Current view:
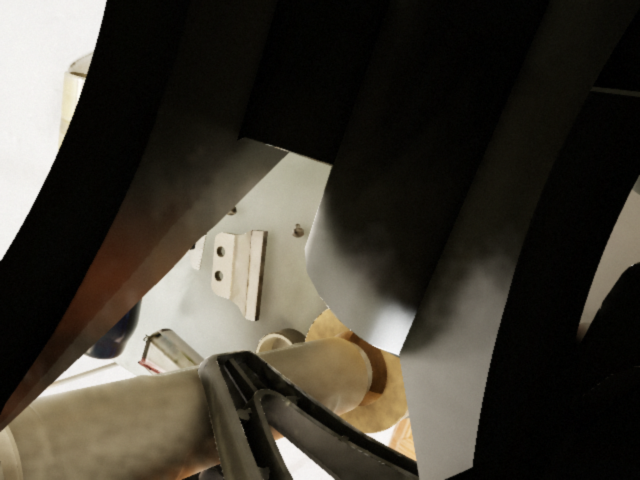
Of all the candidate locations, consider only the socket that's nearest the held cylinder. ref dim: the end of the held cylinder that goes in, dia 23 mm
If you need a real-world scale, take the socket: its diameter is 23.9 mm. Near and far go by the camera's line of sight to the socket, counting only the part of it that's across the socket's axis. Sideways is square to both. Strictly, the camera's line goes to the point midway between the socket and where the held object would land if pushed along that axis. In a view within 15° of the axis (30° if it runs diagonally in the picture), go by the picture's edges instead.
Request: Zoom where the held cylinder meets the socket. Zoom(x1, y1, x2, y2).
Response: zoom(60, 120, 420, 480)
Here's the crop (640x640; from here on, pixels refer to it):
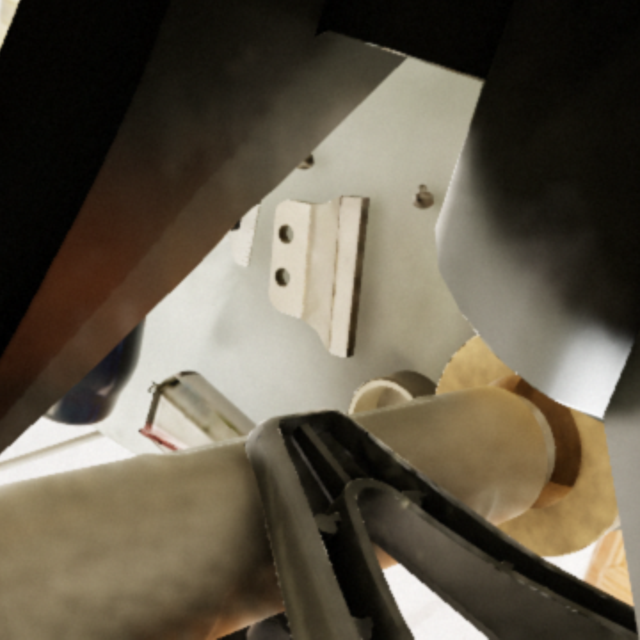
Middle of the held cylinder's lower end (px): (510, 446)
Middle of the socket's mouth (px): (522, 441)
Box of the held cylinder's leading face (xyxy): [467, 392, 557, 500]
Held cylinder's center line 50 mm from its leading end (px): (309, 507)
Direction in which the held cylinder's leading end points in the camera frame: [0.59, 0.02, 0.81]
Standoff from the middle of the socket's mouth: 1 mm
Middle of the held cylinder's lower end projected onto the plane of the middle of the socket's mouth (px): (514, 444)

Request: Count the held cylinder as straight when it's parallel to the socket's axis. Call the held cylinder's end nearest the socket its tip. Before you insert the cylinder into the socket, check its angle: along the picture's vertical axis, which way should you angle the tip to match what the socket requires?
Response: Up

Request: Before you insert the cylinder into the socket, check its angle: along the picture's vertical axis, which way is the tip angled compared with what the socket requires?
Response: Down

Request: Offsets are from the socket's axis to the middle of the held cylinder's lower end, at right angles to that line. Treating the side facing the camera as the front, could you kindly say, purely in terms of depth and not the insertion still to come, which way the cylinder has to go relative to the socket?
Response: Toward the front
